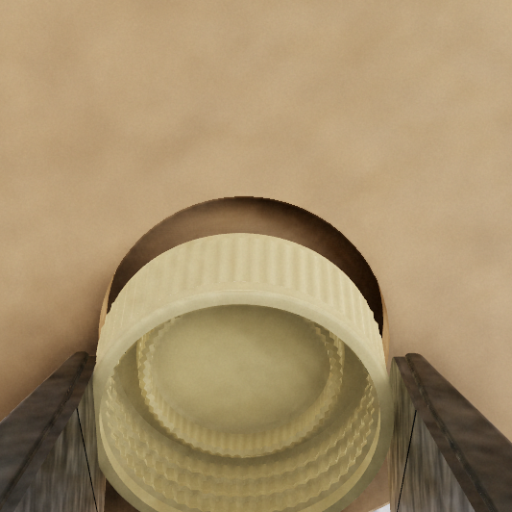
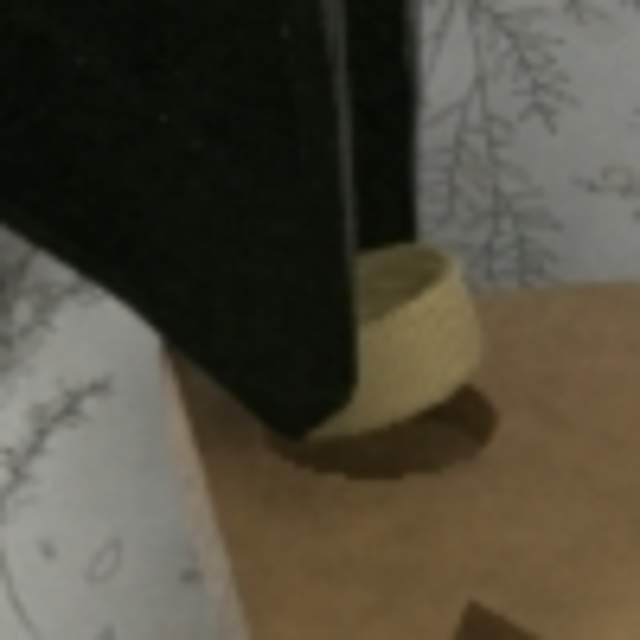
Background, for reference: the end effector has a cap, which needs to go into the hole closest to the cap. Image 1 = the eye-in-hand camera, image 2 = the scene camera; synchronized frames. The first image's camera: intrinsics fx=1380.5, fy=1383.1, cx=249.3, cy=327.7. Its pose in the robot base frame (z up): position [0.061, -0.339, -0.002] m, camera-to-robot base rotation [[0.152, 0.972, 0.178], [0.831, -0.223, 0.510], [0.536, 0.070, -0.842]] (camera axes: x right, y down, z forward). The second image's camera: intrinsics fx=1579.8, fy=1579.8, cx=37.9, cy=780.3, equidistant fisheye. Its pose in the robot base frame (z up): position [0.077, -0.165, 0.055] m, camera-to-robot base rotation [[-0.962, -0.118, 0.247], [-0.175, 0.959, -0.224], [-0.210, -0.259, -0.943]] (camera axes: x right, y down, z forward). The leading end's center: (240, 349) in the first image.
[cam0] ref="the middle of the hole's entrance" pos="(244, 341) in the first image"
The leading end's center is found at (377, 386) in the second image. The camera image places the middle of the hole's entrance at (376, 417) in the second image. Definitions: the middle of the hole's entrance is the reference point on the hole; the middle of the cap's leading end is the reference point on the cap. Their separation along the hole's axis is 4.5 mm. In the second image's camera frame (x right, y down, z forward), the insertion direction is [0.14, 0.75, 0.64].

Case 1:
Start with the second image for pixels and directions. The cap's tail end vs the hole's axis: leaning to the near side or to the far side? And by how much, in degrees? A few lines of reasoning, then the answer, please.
If it were straight, the cap would be seen about 63° from end-on
It's seen about 68° from end-on
Its tail end leans 68 - 63 = 5° to the far side, so its leading end points to the near side
Answer: far side, 5 degrees
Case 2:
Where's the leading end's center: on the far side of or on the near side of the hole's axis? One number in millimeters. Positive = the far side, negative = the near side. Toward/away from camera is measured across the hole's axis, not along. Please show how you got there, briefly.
The second image: leading end at (377, 386), hole at (376, 417)
The first image: leading end at (240, 349), hole at (244, 341)
Let g be the gap along the axis, d the offset away from the second image's camera, and s the offset to the right in the second image
s ≈ 0.3 mm
In the second image it looks 4.1 mm out along the axis: 0.88 g + 0.47 d = 4.1
In the first image it looks -0.3 mm across the axis (right is positive): -0.96 d - 0.29 s = -0.3
Solving: g = 4.5 mm, d = 0.2 mm
Answer: +0.2
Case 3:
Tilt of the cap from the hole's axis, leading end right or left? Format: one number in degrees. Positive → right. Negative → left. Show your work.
Leading end at (377, 386)
10 mm back along its center line: (352, 318)
If it were straight, that would be at (375, 316)
The difference has a component of 23.6 px left
At about 7.84 px/mm, that's 23.6 / 7.84 = 3.0 mm
Its tail end leans asin(3.0 / 10) = 17° that way, so its leading end points right
Answer: +17
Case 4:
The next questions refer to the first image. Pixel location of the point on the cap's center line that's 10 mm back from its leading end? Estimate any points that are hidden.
(240, 404)
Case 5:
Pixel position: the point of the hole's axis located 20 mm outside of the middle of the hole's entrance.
(241, 393)
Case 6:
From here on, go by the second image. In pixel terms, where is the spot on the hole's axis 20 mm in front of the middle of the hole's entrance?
(371, 278)
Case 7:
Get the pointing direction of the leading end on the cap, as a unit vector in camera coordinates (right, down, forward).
[0.41, 0.76, 0.50]
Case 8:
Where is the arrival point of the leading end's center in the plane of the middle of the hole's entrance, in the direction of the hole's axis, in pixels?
(378, 416)
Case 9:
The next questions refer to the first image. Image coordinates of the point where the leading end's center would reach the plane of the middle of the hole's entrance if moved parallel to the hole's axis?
(241, 339)
